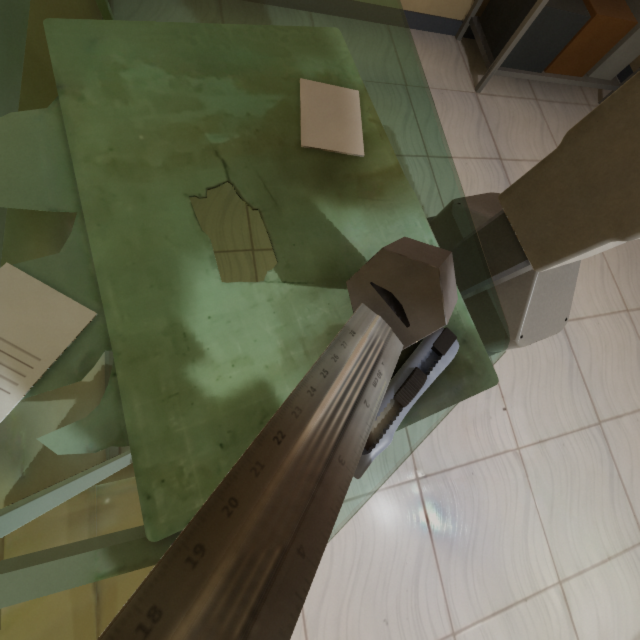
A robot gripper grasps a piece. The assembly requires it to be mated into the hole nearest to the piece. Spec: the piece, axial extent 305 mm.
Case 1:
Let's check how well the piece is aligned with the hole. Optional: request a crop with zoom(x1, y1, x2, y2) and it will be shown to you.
zoom(210, 210, 560, 560)
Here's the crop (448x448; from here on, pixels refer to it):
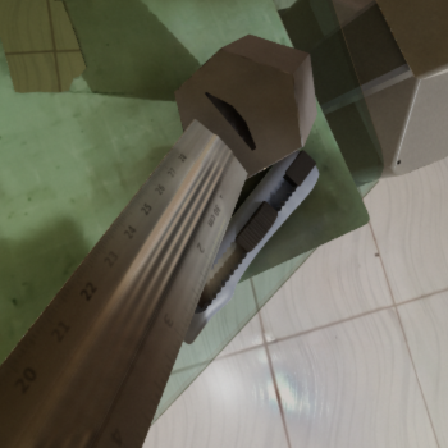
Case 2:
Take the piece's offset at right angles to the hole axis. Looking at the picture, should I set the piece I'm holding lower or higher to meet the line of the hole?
higher
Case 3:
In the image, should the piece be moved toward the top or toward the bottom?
Top
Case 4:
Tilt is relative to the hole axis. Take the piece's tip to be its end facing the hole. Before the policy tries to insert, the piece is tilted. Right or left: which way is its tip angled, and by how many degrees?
Left, 5 degrees
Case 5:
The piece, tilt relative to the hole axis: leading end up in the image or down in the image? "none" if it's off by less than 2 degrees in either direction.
Up
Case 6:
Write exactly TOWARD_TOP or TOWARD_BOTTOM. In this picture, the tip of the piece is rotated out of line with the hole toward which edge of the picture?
TOWARD_TOP
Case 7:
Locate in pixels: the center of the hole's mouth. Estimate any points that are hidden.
(233, 117)
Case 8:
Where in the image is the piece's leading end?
(222, 145)
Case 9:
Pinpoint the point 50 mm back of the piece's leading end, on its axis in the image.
(179, 223)
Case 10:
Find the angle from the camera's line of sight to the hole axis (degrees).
26 degrees
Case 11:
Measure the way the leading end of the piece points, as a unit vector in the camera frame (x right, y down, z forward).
[0.44, -0.46, 0.77]
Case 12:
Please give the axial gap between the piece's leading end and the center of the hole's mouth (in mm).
27.6 mm
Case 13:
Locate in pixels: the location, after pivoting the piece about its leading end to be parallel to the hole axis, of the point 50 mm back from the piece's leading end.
(165, 209)
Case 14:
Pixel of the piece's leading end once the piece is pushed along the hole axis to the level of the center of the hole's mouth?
(242, 122)
